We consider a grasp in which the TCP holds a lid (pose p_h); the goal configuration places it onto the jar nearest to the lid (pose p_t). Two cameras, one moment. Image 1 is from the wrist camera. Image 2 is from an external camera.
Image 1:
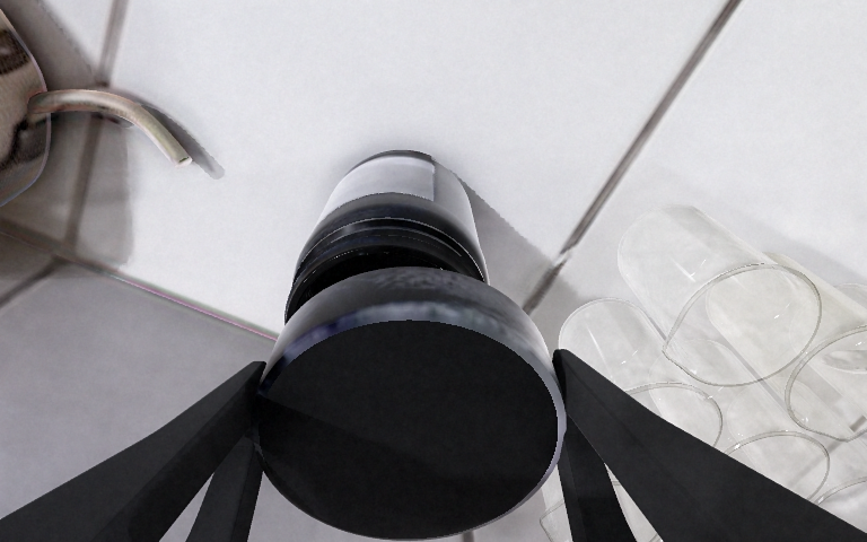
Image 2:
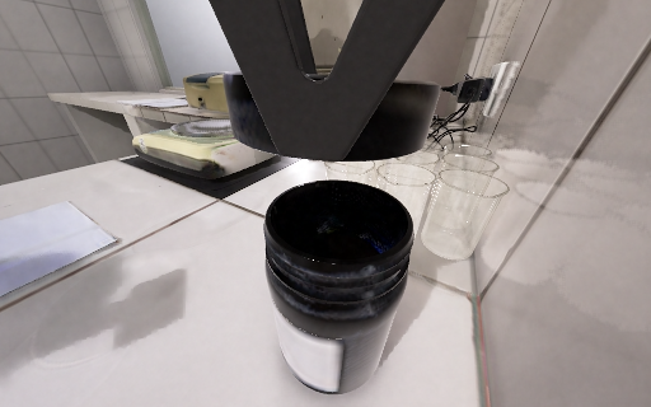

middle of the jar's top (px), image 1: (386, 337)
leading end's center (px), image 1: (410, 389)
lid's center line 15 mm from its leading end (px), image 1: (409, 437)
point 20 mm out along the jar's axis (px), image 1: (381, 382)
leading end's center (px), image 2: (328, 131)
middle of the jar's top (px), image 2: (338, 209)
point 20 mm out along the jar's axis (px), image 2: (340, 161)
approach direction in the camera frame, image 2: [-0.02, 0.85, 0.52]
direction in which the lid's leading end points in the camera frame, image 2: [-0.04, 0.86, 0.52]
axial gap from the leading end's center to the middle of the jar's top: 28.4 mm
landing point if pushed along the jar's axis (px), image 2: (327, 199)
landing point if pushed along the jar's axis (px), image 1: (413, 323)

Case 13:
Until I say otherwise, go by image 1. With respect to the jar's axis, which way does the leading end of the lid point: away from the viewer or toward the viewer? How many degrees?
toward, 2°

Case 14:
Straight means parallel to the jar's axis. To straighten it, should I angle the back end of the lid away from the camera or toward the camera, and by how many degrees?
Toward the camera, 2 degrees

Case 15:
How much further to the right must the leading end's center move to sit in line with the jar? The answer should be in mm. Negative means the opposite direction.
-7.3

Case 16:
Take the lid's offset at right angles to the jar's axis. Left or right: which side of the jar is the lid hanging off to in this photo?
right

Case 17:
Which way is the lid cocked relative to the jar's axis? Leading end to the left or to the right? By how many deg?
0°

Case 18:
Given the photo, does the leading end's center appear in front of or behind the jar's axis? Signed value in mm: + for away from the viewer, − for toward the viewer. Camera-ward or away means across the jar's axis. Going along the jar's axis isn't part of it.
-5.4

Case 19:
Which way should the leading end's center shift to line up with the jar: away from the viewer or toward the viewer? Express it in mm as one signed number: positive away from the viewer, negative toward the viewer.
5.4

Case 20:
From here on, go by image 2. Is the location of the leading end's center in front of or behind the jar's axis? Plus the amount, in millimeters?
behind, 7.7 mm

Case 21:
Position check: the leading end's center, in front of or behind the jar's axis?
behind

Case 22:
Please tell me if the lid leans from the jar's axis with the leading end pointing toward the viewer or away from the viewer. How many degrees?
0°

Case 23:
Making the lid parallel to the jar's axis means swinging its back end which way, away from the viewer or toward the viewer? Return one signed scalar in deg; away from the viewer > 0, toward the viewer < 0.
0
